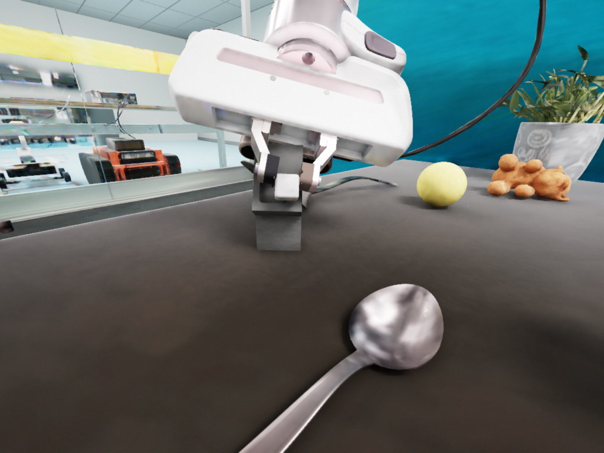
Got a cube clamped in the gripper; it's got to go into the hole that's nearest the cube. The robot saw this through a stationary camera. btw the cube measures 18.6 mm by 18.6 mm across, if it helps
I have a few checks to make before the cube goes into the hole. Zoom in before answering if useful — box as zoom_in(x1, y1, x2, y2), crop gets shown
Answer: zoom_in(240, 130, 340, 230)
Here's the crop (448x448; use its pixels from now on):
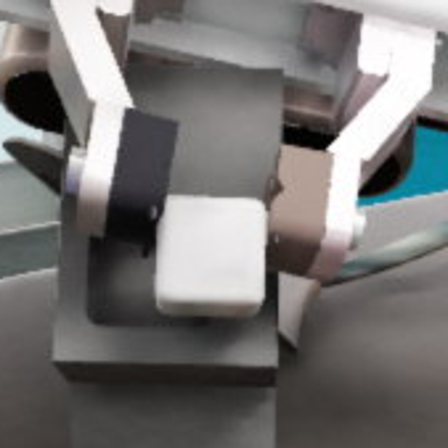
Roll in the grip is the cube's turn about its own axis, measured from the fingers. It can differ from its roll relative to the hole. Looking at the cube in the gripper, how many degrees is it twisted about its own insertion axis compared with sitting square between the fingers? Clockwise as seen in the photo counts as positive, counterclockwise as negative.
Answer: -8.4°
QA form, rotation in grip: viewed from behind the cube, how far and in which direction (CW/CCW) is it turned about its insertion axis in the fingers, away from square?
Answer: 8.4° CCW
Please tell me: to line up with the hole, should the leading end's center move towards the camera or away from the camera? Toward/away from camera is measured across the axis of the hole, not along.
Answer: away
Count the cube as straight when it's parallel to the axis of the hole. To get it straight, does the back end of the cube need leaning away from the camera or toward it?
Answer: Away from the camera
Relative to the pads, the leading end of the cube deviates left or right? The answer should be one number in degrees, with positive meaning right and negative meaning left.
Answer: +4.2
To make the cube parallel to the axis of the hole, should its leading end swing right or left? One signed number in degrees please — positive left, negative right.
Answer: -2.6
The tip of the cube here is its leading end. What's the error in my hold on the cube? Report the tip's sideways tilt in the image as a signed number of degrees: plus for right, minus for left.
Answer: -2.6°
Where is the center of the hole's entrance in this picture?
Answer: (150, 266)
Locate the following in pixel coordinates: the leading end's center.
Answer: (208, 268)
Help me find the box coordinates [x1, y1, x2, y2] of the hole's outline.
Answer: [84, 204, 215, 328]
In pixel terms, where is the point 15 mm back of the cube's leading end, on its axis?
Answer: (211, 252)
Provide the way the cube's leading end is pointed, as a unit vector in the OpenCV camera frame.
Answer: [-0.09, 0.04, 1.00]
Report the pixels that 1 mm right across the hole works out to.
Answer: 5.3
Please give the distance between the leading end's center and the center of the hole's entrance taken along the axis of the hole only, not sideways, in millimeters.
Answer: 4 mm
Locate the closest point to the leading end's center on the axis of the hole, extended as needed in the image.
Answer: (148, 260)
